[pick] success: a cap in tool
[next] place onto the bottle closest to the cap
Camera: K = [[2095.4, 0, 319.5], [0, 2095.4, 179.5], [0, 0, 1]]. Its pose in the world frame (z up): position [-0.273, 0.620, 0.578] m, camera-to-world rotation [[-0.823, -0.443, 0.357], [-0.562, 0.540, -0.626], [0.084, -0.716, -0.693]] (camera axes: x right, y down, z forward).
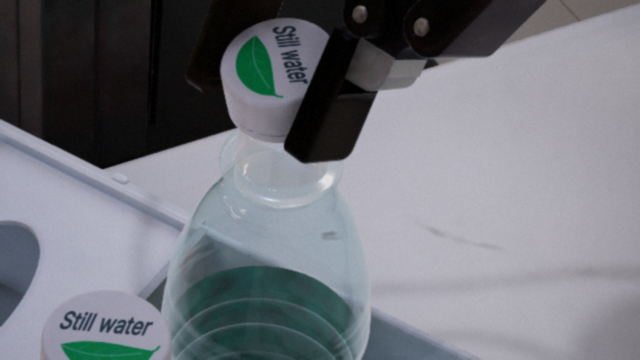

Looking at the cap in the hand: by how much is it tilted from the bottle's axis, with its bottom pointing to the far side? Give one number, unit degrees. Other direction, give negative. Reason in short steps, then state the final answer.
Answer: Bottom at [286, 97]
10 mm back along its center line: [281, 73]
If it were straight, that would be at [289, 69]
The difference has a component of 3.6 px to the near side
At about 2.44 px/mm, that's 3.6 / 2.44 = 1.5 mm
Its top leans asin(1.5 / 10) = 9° that way, so its bottom points to the far side
Final answer: 9

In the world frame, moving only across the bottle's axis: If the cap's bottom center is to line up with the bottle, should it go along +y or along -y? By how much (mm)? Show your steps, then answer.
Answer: Move right ≈ 0.2 mm, along [-0.86, -0.52, 0.00]
Move to the far side ≈ -1.8 mm, along [0.52, -0.86, 0.00]
y: 0.2 × -0.52 + -1.8 × -0.86 = 1.4 mm
Final answer: +y, 1.4 mm

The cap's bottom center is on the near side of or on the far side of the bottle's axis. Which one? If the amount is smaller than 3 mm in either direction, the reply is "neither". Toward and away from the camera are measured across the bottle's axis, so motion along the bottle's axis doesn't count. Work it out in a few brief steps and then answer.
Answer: Bottom at [286, 97], bottle at [285, 119]
Gap along the axis ≈ 6.8 mm
Pushed straight on, it lands at [285, 115]
Its miss has a component of 4.4 px to the far side
Scale that way ≈ 2.45 px/mm
Offset = 4.4 / 2.45 = 1.8 mm
Final answer: neither

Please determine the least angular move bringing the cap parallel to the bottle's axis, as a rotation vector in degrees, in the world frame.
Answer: [14, -6, 0]

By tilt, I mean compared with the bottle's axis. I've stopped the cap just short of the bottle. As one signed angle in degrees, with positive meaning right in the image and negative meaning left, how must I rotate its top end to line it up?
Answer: 13°

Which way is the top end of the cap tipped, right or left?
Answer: It's tipped left.

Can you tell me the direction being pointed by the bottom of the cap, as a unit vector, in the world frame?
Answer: [-0.11, -0.24, -0.97]

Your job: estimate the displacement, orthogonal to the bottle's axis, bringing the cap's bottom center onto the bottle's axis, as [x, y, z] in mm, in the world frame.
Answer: [-1.1, 1.4, 0.0]

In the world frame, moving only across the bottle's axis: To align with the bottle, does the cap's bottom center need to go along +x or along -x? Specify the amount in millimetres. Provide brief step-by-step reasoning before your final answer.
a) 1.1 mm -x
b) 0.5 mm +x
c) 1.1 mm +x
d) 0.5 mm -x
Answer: Move right ≈ 0.2 mm, along [-0.86, -0.52, 0.00]
Move to the far side ≈ -1.8 mm, along [0.52, -0.86, 0.00]
x: 0.2 × -0.86 + -1.8 × 0.52 = -1.1 mm
Final answer: a

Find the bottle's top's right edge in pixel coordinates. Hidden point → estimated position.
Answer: [332, 124]

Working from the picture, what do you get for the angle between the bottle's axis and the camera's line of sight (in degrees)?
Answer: 48°
